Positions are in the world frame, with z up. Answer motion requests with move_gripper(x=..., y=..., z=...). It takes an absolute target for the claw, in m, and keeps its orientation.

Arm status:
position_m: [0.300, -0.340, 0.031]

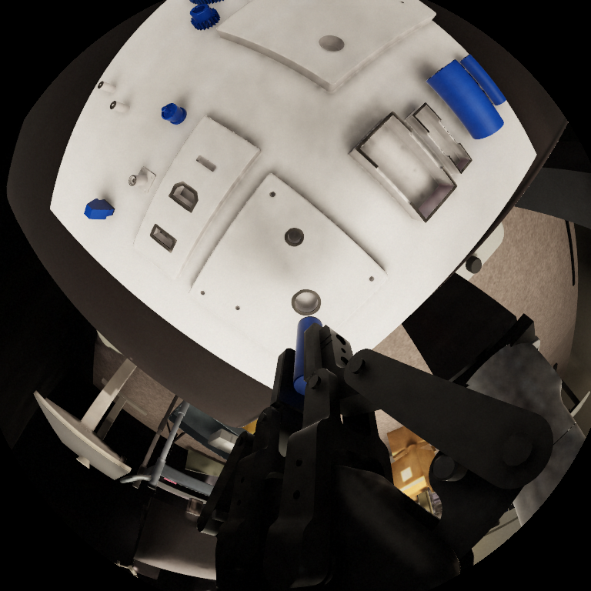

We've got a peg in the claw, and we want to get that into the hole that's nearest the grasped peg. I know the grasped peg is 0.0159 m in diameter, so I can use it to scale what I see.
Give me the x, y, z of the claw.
[0.300, -0.340, 0.031]
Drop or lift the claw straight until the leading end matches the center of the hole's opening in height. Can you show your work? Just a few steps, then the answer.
Now at [0.300, -0.340, 0.031]
Move by [0.000, 0.000, -0.028]
x: 0.300 + 0.000 = 0.300
y: -0.340 + 0.000 = -0.340
z: 0.031 - 0.028 = 0.003
Answer: move_gripper(x=0.300, y=-0.340, z=0.003)
